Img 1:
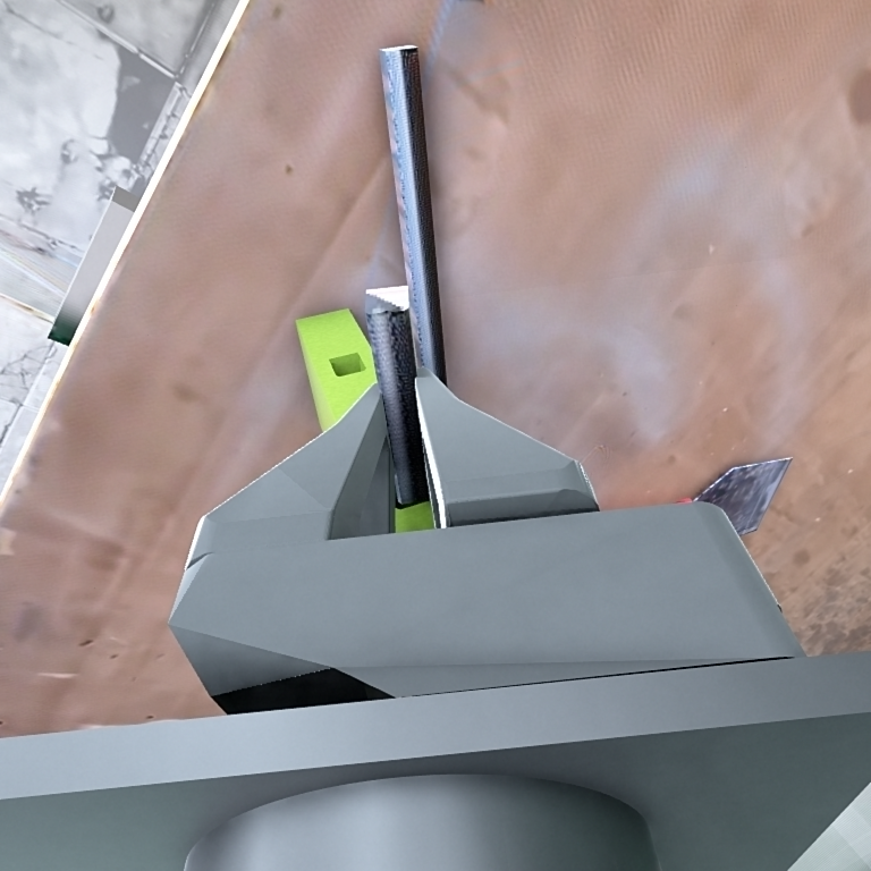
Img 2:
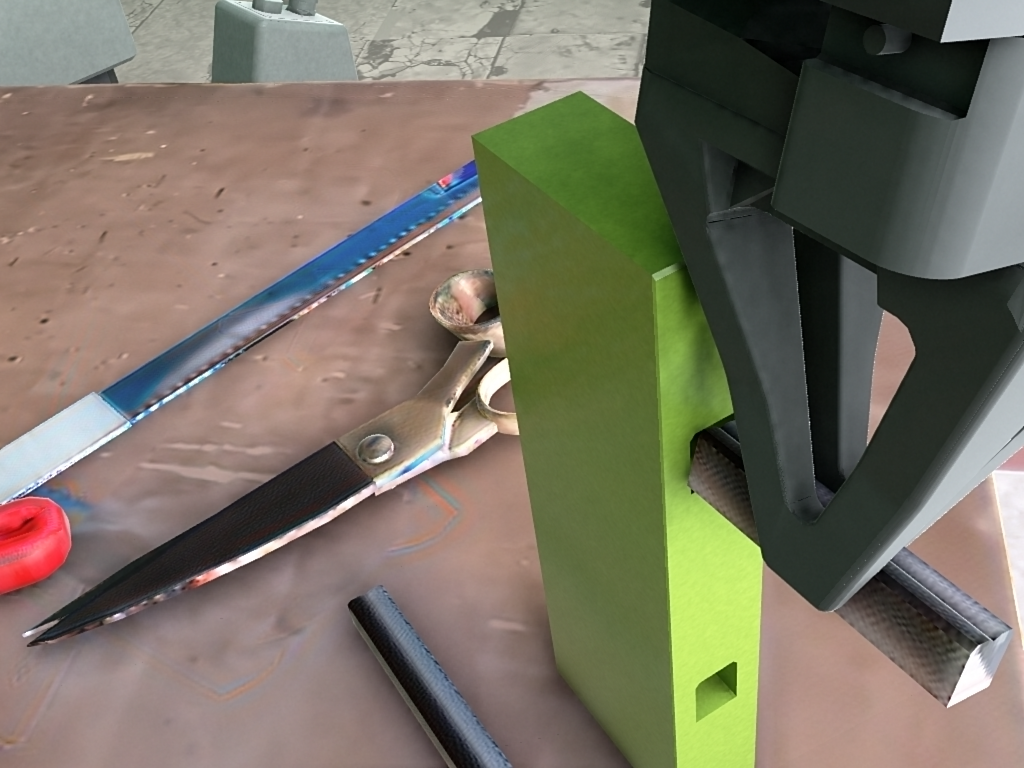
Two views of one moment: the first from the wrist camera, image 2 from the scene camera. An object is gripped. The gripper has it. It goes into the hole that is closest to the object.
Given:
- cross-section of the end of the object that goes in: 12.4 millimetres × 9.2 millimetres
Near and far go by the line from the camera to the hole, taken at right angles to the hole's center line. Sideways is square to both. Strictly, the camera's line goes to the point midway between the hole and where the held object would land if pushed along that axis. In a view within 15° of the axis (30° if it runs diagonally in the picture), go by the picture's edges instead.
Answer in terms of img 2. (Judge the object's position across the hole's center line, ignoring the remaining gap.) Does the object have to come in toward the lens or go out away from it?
out
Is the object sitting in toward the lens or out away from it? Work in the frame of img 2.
in
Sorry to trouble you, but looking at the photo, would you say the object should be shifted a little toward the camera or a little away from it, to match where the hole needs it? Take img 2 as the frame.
away
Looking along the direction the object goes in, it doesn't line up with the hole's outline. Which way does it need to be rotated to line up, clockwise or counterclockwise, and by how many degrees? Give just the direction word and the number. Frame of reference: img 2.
counterclockwise 16
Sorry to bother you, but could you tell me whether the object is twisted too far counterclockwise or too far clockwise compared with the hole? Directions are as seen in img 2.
Clockwise
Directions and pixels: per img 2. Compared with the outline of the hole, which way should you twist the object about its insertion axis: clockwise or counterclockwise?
Twist it counterclockwise.
